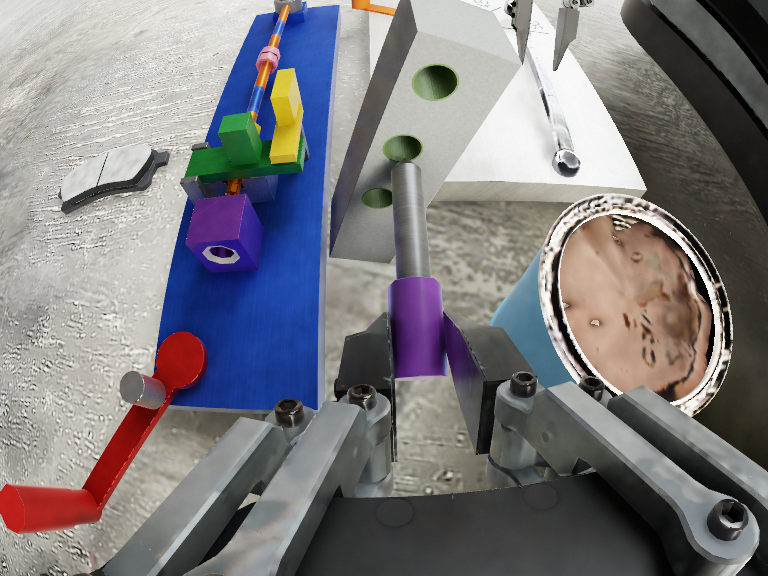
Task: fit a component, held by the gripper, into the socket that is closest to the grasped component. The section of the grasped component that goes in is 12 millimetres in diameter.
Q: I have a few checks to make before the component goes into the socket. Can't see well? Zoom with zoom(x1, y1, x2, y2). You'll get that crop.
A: zoom(310, 120, 470, 280)
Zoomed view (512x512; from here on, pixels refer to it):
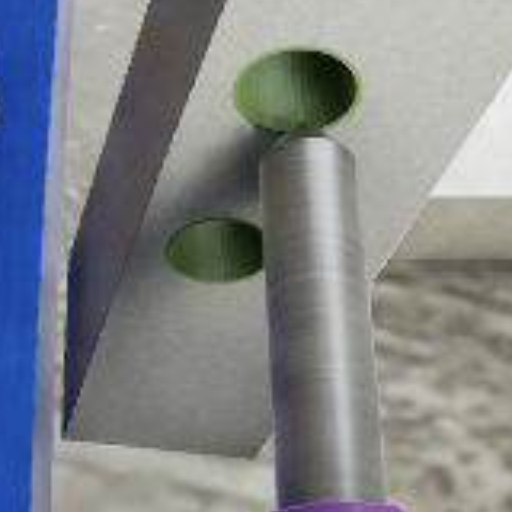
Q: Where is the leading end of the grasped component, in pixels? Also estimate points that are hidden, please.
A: (304, 125)
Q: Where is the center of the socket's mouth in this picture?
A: (297, 92)
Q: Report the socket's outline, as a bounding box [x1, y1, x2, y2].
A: [237, 49, 357, 132]
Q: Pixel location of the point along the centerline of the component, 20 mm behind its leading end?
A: (314, 260)
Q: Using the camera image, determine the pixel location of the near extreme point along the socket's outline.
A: (293, 49)
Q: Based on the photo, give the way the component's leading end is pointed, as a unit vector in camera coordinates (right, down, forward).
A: [-0.04, -0.95, 0.31]
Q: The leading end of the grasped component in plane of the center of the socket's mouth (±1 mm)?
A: Yes
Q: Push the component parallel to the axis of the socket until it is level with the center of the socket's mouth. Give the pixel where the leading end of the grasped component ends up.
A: (303, 123)
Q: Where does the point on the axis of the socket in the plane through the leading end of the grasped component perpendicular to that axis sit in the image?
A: (297, 94)
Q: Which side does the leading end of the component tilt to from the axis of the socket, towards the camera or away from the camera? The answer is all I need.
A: Towards
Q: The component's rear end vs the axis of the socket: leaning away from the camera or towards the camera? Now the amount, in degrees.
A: 6° away
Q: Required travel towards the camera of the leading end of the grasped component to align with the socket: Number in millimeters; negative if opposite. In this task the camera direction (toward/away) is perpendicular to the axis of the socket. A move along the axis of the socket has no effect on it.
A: 6
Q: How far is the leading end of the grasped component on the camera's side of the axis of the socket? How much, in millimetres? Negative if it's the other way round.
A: -6
